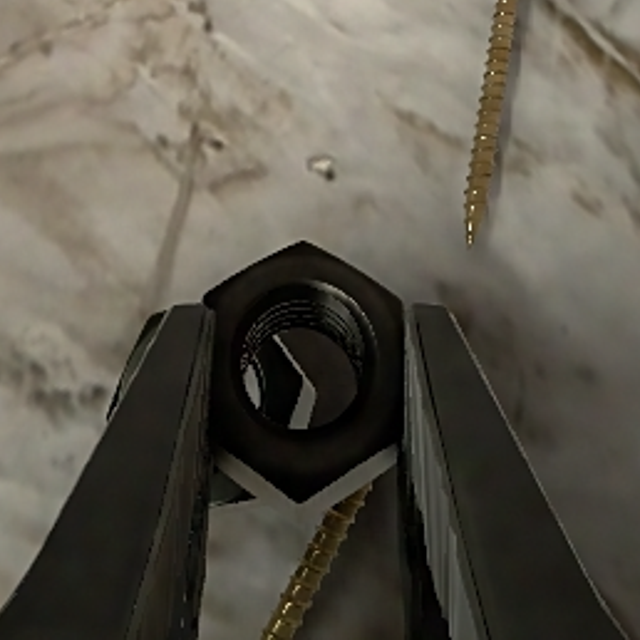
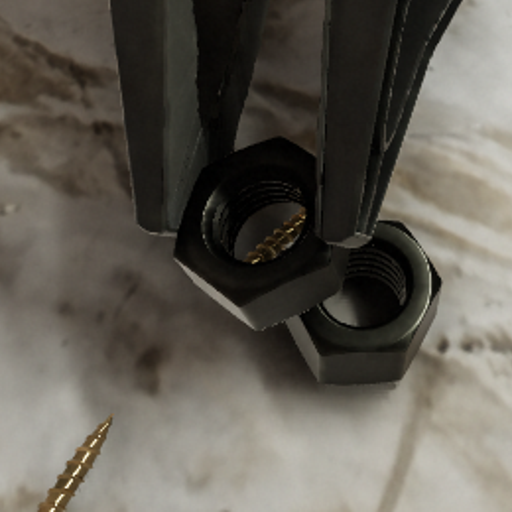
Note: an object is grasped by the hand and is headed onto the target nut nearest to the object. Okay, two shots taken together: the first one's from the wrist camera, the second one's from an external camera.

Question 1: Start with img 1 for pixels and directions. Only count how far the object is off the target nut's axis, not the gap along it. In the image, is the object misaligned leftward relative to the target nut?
No
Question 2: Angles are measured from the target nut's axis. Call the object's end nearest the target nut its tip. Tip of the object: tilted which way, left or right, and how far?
9° to the left
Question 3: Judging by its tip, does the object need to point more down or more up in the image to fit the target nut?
up
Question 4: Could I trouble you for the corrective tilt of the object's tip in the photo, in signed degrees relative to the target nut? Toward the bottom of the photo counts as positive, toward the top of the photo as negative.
-8°
